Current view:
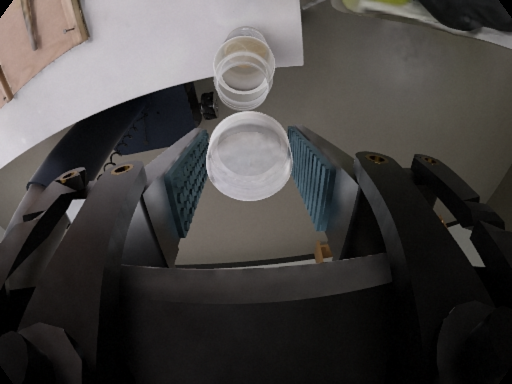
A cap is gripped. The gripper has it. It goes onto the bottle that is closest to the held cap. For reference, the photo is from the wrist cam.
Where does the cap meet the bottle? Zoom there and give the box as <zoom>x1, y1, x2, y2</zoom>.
<zoom>140, 10, 330, 200</zoom>
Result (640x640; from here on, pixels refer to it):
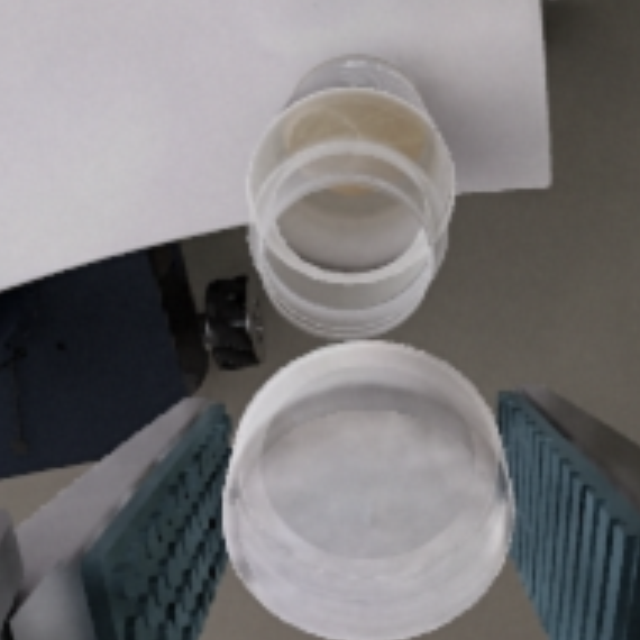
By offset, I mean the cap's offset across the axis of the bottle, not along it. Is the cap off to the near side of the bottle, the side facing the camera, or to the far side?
far
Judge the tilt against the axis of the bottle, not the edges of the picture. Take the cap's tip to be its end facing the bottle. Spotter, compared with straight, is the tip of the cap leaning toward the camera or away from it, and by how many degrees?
Away from the camera, 12°
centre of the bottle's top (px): [346, 260]
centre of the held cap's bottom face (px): [367, 468]
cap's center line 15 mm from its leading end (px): [368, 513]
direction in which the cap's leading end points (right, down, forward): [-0.03, -0.59, 0.80]
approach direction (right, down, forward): [-0.04, -0.75, 0.66]
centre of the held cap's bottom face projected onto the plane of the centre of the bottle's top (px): [364, 347]
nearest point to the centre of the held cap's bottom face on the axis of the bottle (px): [343, 361]
